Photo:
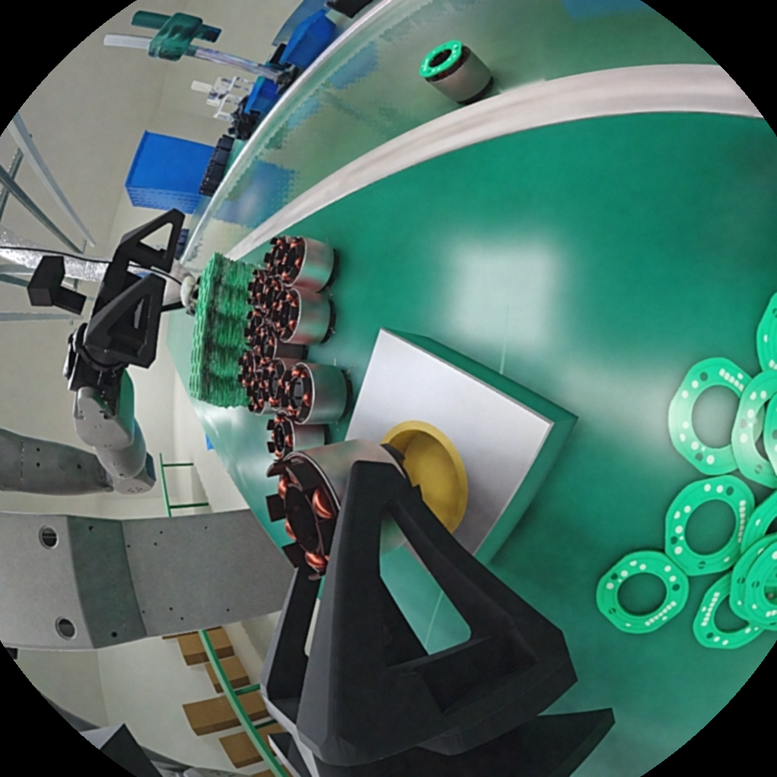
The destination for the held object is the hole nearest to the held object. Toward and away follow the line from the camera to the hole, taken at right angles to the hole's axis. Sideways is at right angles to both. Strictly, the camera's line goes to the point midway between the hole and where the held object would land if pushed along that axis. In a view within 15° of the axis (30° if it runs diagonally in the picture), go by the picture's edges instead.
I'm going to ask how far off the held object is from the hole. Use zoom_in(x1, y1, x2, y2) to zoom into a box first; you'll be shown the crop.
zoom_in(250, 360, 520, 630)
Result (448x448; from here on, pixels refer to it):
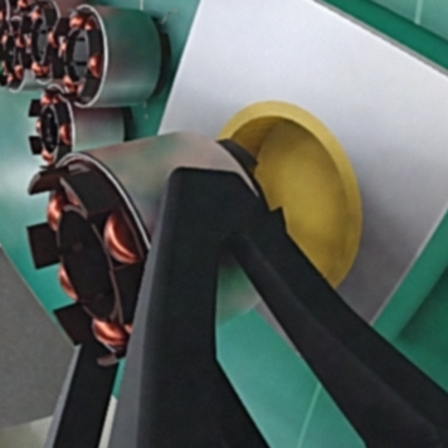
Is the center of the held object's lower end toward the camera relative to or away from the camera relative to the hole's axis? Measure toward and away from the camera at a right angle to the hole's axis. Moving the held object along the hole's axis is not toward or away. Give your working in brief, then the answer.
Leading end at (222, 217), hole at (274, 204)
Gap along the axis ≈ 21.1 mm
Pushed straight in, it lands at (282, 202)
Its miss has a component of 8.5 px toward the camera
Scale that way ≈ 2.69 px/mm
Offset = 8.5 / 2.69 = 3.2 mm
Answer: Toward
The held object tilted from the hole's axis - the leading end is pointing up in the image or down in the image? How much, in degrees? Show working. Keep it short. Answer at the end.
Leading end at (222, 217)
30 mm back along its center line: (114, 255)
If it were straight, that would be at (112, 241)
The difference has a component of 14.1 px down in the image
At about 4.83 px/mm, that's 14.1 / 4.83 = 2.9 mm
Its rear end leans asin(2.9 / 30) = 6° that way, so its leading end points up in the image
Answer: 6° up
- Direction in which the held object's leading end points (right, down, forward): [0.73, -0.07, 0.68]
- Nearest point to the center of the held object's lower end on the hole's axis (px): (214, 219)
